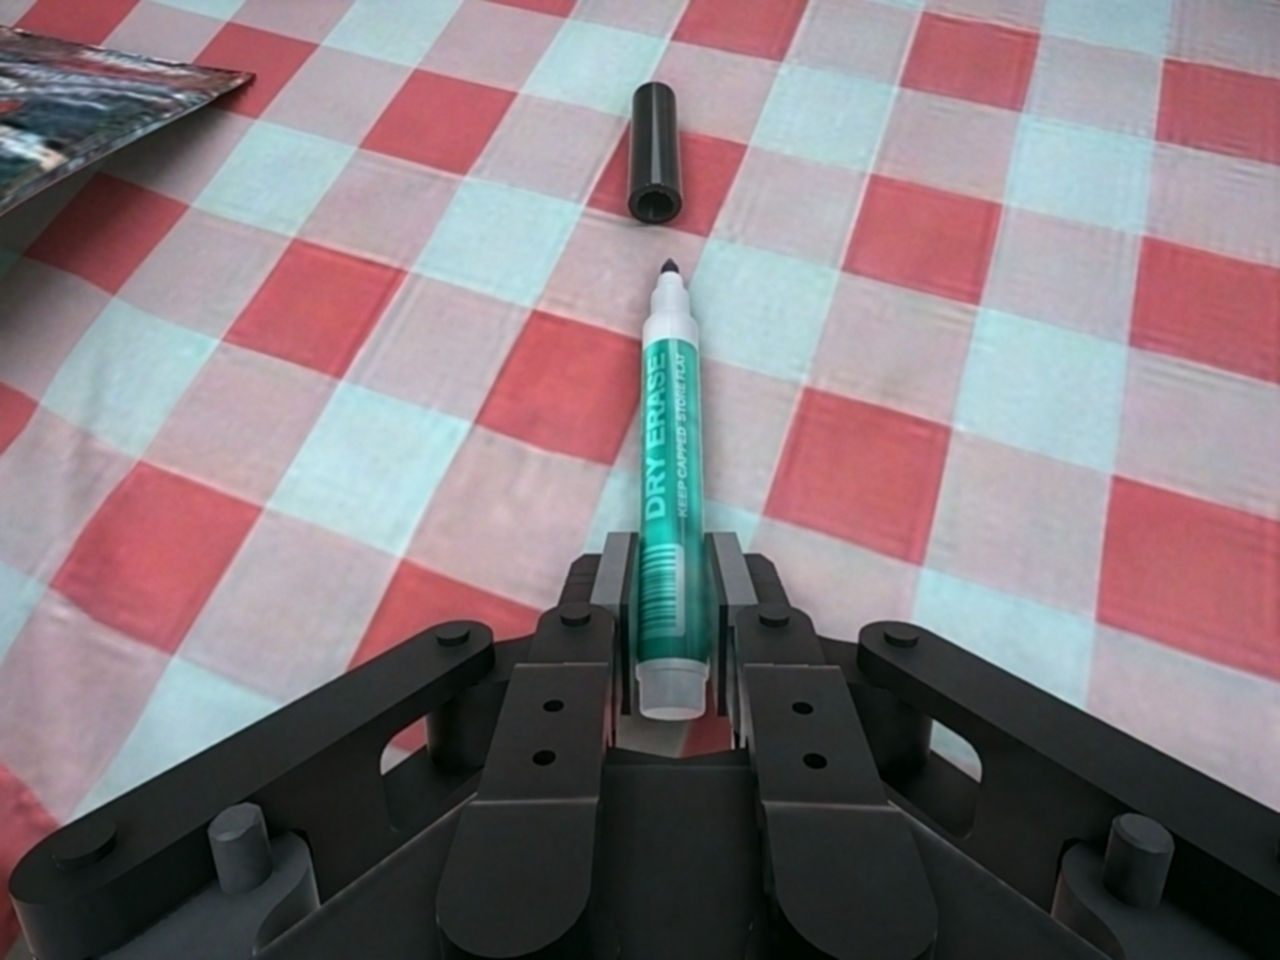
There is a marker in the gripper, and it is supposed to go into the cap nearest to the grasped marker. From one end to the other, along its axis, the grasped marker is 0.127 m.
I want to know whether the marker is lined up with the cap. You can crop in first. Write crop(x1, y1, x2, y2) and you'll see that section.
crop(580, 150, 760, 330)
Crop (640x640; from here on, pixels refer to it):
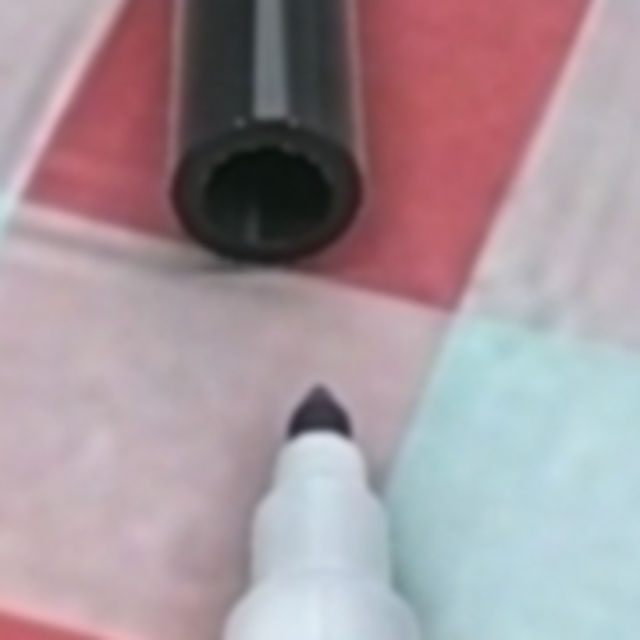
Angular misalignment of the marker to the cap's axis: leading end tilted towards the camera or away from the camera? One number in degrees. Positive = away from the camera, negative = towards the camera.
7
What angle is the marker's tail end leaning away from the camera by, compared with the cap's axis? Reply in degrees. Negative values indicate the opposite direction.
-7
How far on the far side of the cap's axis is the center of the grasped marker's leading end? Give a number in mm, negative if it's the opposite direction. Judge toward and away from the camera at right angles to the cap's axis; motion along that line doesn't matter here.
2.2
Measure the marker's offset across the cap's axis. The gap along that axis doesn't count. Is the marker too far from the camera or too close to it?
Too far from the camera, by 2.2 mm.
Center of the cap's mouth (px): [266, 197]
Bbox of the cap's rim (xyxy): [201, 148, 331, 245]
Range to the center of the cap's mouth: 22.5 cm
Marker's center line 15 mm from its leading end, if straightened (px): [322, 542]
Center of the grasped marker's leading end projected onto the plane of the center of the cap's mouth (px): [316, 216]
